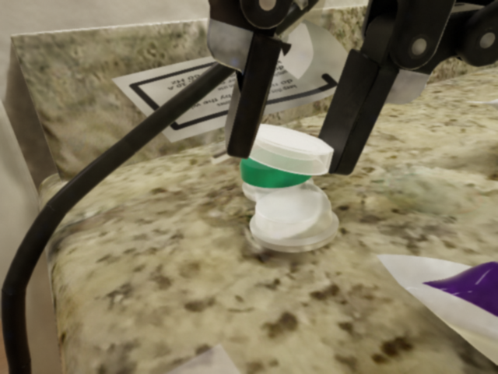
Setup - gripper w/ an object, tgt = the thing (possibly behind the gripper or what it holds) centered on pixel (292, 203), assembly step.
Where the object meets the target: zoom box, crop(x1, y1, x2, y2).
crop(190, 90, 360, 260)
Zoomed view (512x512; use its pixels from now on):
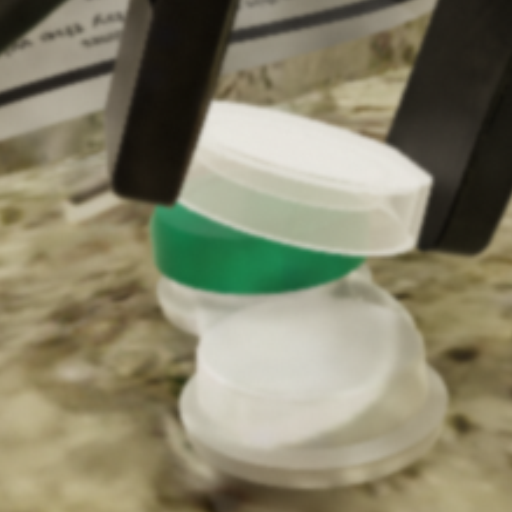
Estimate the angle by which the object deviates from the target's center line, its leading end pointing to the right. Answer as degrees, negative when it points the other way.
-18
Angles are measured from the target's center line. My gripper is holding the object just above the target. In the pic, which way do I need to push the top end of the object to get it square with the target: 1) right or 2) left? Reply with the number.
2
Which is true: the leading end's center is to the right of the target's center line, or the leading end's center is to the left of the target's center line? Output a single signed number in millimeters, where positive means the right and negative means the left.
-2
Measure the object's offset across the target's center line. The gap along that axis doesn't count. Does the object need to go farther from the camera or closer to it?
Closer to the camera, by 3 mm.
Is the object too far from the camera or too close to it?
Too far from the camera, by 3 mm.
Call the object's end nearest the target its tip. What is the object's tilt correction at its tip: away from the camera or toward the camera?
The tip needs 6° away from the camera.
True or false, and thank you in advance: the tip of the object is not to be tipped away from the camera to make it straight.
False
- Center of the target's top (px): (308, 341)
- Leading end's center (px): (282, 202)
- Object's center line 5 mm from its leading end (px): (293, 160)
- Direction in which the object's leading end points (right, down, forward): [-0.23, 0.91, 0.35]
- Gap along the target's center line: 17 mm
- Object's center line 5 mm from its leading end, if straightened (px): (279, 160)
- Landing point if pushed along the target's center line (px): (288, 328)
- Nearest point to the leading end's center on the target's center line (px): (302, 211)
